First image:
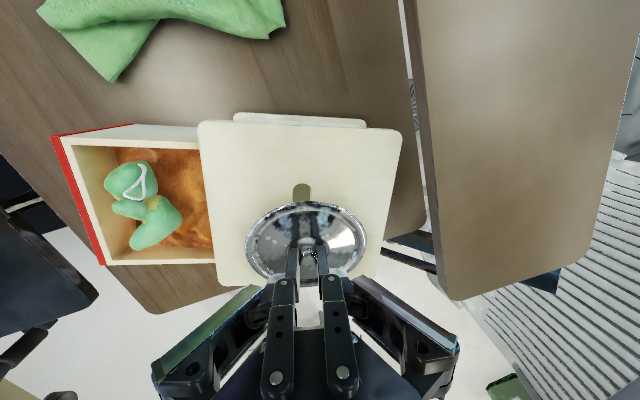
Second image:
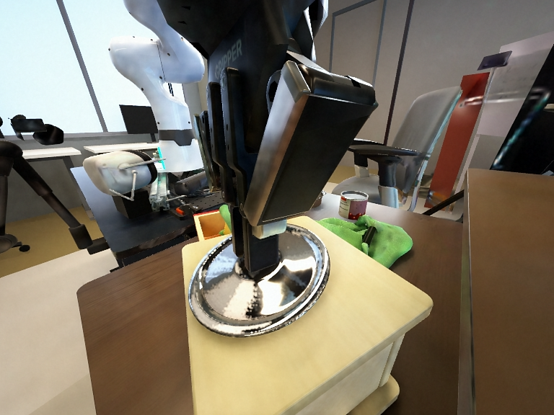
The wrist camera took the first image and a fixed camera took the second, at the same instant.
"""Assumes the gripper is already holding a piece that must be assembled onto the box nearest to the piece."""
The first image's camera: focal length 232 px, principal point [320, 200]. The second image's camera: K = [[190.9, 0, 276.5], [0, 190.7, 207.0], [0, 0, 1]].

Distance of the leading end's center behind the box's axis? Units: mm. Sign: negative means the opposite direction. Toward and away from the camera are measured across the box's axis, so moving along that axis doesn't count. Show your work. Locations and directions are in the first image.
The first image: leading end at [307, 248], box at [302, 216]
The second image: leading end at [259, 264], box at [283, 267]
Let g be the gap along the axis, d the offset away from the first image's camera, and s the offset to the right in the first image
s ≈ 1.2 mm
In the first image it looks 26.7 mm out along the axis: 0.47 g + 0.88 d - 0.01 s = 26.7
In the second image it looks 1.9 mm out along the axis: 0.76 g - 0.38 d - 0.53 s = 1.9
Solving: g = 14.6 mm, d = 22.6 mm
=> 22.6

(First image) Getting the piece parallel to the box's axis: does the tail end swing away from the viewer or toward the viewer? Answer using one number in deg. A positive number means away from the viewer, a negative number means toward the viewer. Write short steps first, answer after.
Leading end at [307, 248]
10 mm back along its center line: [307, 258]
If it were straight, that would be at [308, 256]
The difference has a component of 2.1 px away from the viewer
At about 1.03 px/mm, that's 2.1 / 1.03 = 2.0 mm
Its tail end leans asin(2.0 / 10) = 12° that way, so its leading end points toward the viewer
=> -12

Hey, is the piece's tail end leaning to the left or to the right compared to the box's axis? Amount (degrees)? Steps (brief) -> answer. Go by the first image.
Leading end at [307, 248]
10 mm back along its center line: [307, 258]
If it were straight, that would be at [308, 256]
The difference has a component of 0.3 px to the left
At about 1.27 px/mm, that's 0.3 / 1.27 = 0.2 mm
Its tail end leans asin(0.2 / 10) = 1° that way, so its leading end points to the right
=> left, 1°
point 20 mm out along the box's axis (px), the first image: [303, 229]
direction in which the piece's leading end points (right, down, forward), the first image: [-0.10, -0.58, 0.81]
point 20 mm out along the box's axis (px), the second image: [283, 247]
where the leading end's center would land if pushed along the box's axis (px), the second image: [260, 280]
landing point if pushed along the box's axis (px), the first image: [306, 239]

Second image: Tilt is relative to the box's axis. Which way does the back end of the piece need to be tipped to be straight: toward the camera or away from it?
The back end needs to be tipped away from the camera.

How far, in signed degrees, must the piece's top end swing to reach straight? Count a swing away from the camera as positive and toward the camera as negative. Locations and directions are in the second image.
+5°
